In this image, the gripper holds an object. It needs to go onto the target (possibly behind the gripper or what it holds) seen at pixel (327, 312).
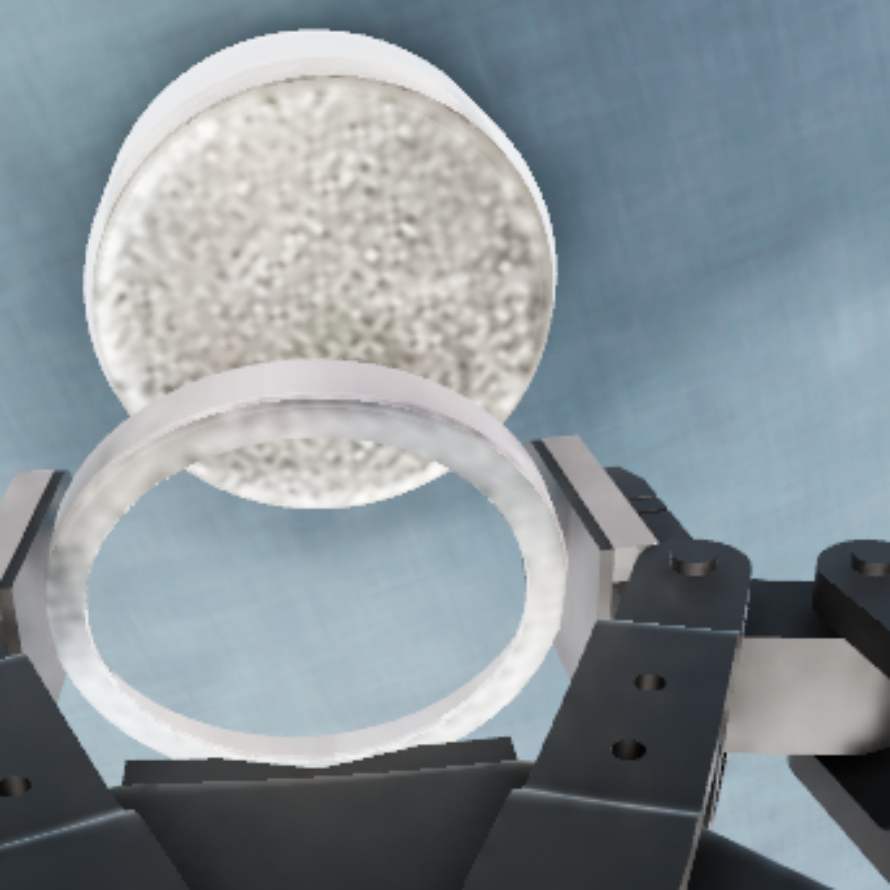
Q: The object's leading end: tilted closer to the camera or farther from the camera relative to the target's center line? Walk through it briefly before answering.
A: If it were straight, the object would be seen about 36° from end-on
It's seen about 41° from end-on
Its tail end leans 41 - 36 = 5° farther from the camera, so its leading end points closer to the camera
=> closer

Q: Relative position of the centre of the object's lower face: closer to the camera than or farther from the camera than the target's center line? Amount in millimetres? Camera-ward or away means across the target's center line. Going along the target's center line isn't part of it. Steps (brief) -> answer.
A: Leading end at (305, 576), target at (327, 312)
Gap along the axis ≈ 9.5 mm
Pushed straight on, it lands at (301, 534)
Its miss has a component of 216.2 px farther from the camera
Scale that way ≈ 7.09 px/mm
Offset = 216.2 / 7.09 = 30.5 mm
=> farther, 30.5 mm

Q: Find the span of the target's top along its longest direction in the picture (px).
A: 468 px

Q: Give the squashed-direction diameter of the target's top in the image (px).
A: 430 px

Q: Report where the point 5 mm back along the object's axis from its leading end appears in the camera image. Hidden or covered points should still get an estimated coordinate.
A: (307, 603)

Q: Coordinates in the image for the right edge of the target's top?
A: (557, 279)

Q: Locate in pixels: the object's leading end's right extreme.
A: (556, 542)

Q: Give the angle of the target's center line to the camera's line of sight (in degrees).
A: 23°

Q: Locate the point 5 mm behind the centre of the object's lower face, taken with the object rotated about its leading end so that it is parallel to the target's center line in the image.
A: (307, 600)
